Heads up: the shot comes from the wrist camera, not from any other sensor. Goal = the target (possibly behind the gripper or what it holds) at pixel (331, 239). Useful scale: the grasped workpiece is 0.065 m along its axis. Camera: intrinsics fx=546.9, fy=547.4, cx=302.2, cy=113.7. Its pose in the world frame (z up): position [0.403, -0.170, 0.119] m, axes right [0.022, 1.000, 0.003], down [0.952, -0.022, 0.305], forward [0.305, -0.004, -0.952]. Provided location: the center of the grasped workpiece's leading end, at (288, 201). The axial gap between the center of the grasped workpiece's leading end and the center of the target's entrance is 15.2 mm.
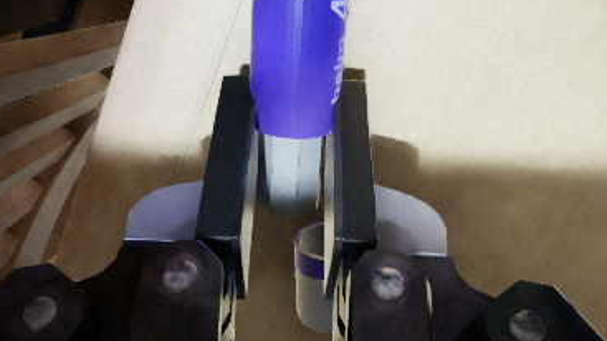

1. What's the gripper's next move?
Tilt the grasped workpiece's rear end 5° left and 2° to the far side, pivoting on its leading end. Move the grasped workpiece 0.96 cm right and 0.98 cm to the far side. Then slide it straight in.
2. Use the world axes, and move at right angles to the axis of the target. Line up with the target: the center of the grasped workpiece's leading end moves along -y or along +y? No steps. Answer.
+y
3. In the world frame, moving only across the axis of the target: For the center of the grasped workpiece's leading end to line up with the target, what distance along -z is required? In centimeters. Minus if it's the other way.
0.97
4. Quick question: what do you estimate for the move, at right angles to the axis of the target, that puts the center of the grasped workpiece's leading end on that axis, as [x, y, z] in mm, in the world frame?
[0.0, 9.7, -9.7]
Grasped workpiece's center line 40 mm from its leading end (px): (300, 13)
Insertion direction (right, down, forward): [0.02, 0.95, 0.30]
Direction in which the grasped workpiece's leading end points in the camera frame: [-0.07, 0.94, 0.34]
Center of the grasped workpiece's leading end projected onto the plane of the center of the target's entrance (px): (290, 263)
